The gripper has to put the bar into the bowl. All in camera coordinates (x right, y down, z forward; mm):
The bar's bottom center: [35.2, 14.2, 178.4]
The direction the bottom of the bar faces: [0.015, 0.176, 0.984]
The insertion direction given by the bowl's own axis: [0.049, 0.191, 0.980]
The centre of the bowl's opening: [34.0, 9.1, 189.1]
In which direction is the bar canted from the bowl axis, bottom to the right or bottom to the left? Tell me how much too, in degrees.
Left, 2°
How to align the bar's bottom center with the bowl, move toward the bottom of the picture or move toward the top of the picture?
Up
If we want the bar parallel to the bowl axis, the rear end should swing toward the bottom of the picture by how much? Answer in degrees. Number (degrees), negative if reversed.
-1
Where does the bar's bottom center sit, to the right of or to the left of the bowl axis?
Right
